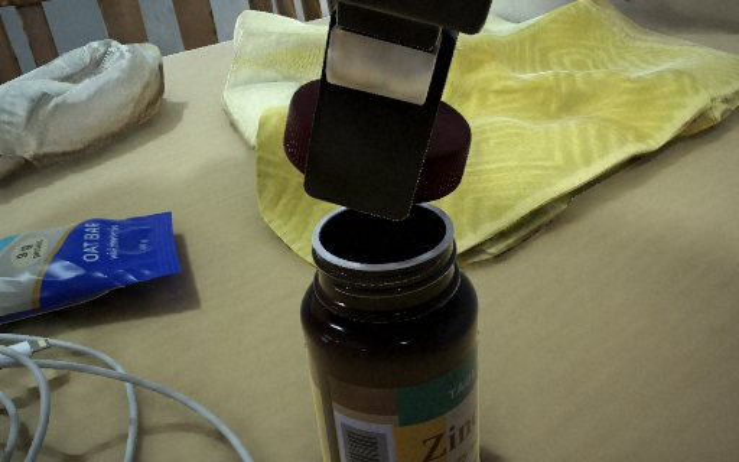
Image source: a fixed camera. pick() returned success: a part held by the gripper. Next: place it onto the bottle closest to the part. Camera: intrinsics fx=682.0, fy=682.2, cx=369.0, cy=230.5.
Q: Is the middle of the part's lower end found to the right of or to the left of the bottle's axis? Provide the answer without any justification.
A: Left

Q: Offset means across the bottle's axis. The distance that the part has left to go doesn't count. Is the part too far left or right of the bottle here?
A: left

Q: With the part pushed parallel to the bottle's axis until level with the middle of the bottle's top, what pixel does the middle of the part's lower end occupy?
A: [380, 237]

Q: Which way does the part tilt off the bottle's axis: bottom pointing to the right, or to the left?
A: Left

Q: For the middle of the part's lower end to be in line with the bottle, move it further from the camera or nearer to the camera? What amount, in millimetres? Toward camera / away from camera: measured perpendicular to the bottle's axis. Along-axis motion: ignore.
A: 3.6 mm further

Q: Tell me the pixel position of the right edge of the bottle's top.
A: [454, 223]

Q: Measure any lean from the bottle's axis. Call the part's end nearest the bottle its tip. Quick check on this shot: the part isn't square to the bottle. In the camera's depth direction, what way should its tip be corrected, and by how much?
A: Toward the camera, 5°

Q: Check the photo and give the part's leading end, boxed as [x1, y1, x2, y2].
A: [283, 114, 461, 205]

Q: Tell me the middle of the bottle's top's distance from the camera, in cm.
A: 16.9 cm

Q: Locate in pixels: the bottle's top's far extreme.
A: [379, 197]

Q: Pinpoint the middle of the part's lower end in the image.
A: [373, 155]

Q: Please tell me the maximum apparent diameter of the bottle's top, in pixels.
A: 143

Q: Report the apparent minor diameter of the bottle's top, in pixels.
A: 70

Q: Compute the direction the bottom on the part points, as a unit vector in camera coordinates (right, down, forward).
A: [-0.19, 0.82, 0.55]

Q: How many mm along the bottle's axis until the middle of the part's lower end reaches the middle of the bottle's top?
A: 21.5 mm
